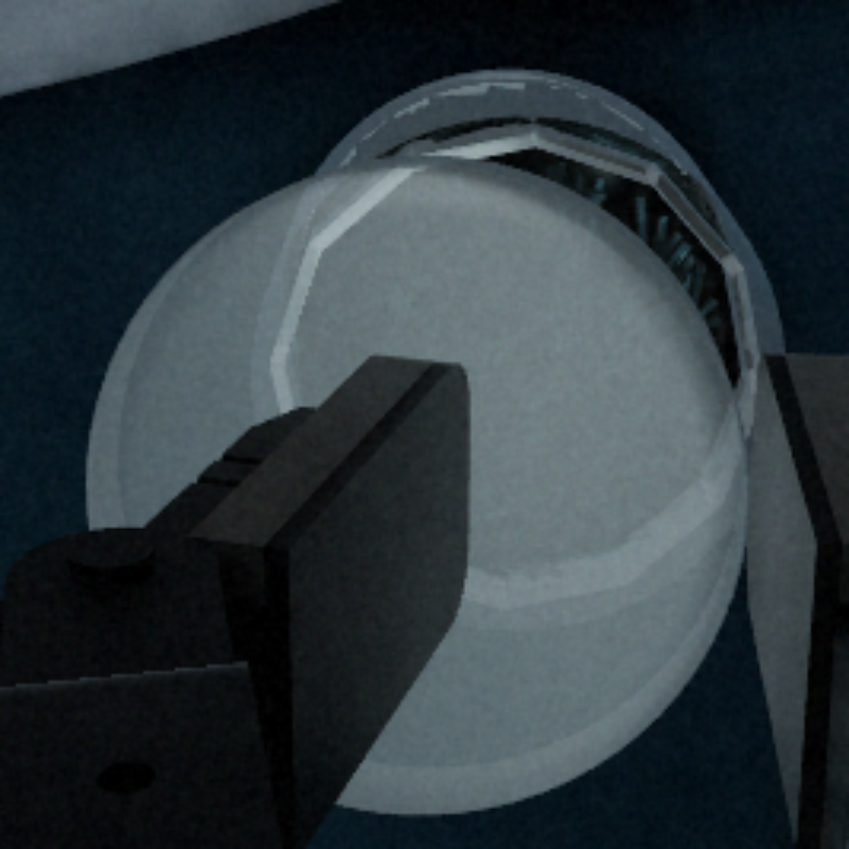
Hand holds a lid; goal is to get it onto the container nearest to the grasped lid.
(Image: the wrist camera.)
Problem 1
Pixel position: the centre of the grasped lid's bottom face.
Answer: (428, 467)
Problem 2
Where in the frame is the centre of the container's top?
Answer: (519, 378)
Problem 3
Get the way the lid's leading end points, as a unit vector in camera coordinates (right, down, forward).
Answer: [0.02, -0.12, 0.99]
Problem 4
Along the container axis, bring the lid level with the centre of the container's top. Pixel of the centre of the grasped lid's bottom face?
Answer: (430, 398)
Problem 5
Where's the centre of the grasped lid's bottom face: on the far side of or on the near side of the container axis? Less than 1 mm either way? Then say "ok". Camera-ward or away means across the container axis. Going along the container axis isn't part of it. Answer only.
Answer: far side
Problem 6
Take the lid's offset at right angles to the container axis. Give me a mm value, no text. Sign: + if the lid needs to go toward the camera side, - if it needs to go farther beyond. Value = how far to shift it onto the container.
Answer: 1.6
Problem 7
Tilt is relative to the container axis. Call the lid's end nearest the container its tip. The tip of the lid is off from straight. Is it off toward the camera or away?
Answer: away
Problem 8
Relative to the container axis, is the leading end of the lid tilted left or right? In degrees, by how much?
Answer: 4° right
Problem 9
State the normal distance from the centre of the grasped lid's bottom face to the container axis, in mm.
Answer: 8.9
